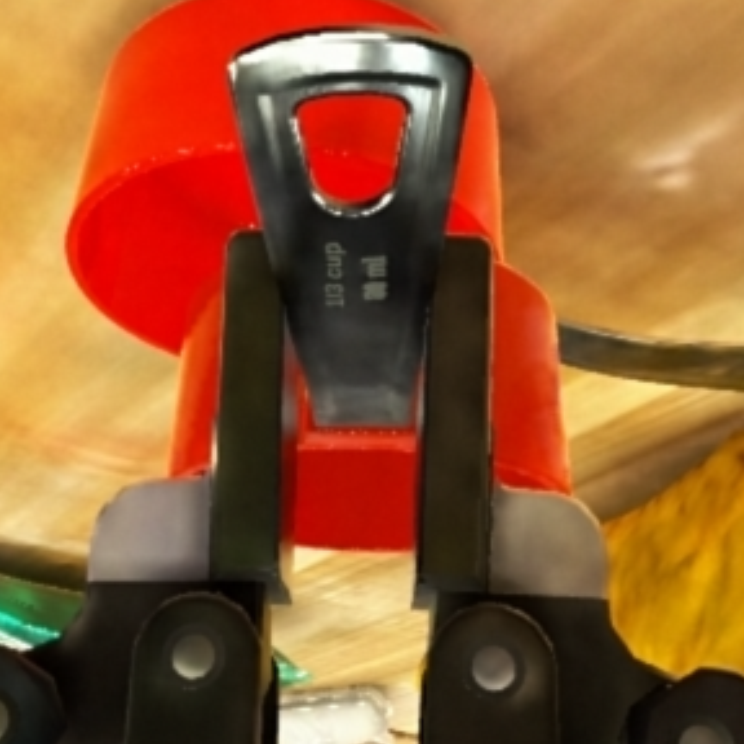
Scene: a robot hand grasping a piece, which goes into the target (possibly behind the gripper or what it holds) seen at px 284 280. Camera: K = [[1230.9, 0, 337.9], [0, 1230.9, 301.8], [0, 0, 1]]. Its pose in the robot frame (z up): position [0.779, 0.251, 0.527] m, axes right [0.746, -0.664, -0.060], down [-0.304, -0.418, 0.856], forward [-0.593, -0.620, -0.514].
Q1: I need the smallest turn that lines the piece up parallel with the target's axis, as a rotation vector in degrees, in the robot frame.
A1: [-6, 3, 0]
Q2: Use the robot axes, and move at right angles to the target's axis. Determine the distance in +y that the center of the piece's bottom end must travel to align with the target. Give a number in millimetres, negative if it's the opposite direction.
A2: +10.0
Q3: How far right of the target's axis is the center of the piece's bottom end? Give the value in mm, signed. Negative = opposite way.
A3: +14.7
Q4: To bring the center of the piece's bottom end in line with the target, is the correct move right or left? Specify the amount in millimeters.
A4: 14.7 mm left
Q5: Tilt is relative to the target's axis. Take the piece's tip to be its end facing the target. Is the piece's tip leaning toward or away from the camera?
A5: It's leaning toward the camera.
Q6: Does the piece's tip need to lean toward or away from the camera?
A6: It needs to lean away from the camera.
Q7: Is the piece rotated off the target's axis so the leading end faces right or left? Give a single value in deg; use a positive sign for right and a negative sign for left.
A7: -2
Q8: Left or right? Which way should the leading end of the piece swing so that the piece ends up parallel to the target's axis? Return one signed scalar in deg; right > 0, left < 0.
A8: +2
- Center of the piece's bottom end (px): (370, 314)
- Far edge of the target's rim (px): (282, 375)
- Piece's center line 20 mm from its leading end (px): (367, 430)
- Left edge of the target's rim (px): (77, 264)
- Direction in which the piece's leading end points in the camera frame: [0.03, -0.91, 0.41]
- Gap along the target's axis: 5.7 mm
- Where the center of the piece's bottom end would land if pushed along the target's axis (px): (371, 285)
